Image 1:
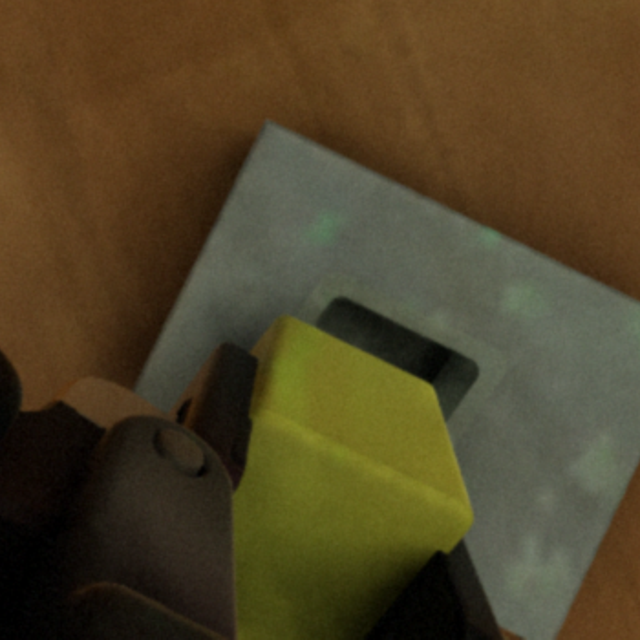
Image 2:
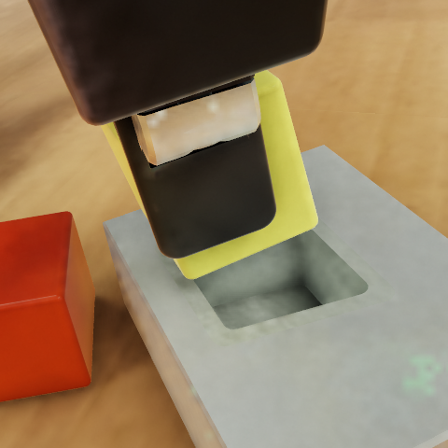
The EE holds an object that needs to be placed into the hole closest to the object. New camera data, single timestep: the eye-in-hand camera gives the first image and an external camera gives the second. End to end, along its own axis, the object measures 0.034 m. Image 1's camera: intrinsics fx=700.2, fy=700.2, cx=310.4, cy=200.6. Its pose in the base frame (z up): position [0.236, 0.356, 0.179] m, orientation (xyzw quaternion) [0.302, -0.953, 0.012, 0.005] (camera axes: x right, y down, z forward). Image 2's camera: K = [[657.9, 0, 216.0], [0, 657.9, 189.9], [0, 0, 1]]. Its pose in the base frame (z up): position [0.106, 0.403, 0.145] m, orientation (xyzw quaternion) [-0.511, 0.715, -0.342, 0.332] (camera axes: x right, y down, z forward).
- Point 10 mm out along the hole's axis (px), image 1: (366, 414)
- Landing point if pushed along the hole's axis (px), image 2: (230, 252)
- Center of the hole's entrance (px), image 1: (360, 398)
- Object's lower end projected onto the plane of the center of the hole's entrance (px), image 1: (306, 398)
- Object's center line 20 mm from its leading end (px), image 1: (301, 482)

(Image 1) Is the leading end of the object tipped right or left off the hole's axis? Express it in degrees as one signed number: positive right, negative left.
3.1

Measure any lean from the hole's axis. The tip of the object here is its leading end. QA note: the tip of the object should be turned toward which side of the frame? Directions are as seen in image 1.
Left
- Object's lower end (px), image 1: (307, 413)
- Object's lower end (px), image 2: (225, 217)
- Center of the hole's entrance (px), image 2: (265, 267)
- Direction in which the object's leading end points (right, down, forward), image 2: [0.28, 0.74, 0.62]

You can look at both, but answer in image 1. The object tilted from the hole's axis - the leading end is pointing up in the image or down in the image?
Up

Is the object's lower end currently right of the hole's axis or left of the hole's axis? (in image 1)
Left

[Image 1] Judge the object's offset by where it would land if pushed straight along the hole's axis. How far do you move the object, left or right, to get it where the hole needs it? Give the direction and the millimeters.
9.5 mm right
